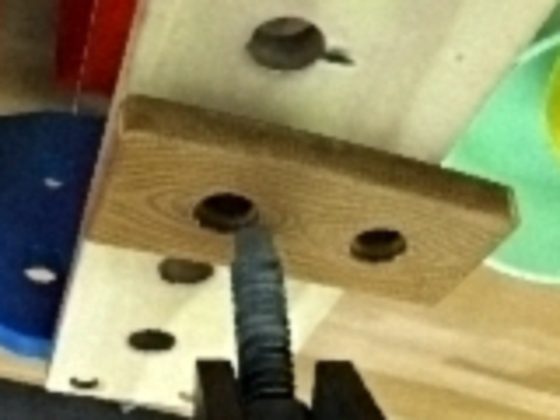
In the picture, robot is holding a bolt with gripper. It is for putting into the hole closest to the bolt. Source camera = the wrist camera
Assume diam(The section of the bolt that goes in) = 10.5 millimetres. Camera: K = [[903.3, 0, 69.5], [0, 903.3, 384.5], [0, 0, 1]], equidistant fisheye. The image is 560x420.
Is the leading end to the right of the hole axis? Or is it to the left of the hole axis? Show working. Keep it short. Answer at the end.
Leading end at (253, 235), hole at (225, 214)
Gap along the axis ≈ 1.9 mm
Pushed straight in, it lands at (252, 228)
Its miss has a component of 26.9 px to the right
Scale that way ≈ 4.71 px/mm
Offset = 26.9 / 4.71 = 5.7 mm
Final answer: Right
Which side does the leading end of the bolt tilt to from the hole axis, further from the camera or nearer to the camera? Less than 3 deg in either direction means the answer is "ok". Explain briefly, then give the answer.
Leading end at (253, 235)
30 mm back along its center line: (264, 360)
If it were straight, that would be at (256, 362)
The difference has a component of 1.0 px nearer to the camera
At about 2.26 px/mm, that's 1.0 / 2.26 = 0.4 mm
Its rear end leans asin(0.4 / 30) = 1° that way, so its leading end points further from the camera
Final answer: ok
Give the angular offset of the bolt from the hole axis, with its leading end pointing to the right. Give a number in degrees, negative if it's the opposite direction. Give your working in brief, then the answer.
Leading end at (253, 235)
30 mm back along its center line: (264, 360)
If it were straight, that would be at (256, 362)
The difference has a component of 8.6 px to the right
At about 5.06 px/mm, that's 8.6 / 5.06 = 1.7 mm
Its rear end leans asin(1.7 / 30) = 3° that way, so its leading end points to the left
Final answer: -3
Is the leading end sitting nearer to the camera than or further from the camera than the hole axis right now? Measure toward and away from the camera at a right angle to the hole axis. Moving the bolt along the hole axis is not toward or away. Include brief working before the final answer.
Leading end at (253, 235), hole at (225, 214)
Gap along the axis ≈ 1.9 mm
Pushed straight in, it lands at (252, 228)
Its miss has a component of 14.6 px further from the camera
Scale that way ≈ 2.71 px/mm
Offset = 14.6 / 2.71 = 5.4 mm
Final answer: Further
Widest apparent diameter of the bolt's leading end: 39 px
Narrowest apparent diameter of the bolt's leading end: 23 px
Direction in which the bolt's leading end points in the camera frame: [0.02, -0.90, 0.44]
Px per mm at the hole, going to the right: 4.8
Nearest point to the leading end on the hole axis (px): (225, 221)
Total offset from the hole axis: 7.8 mm
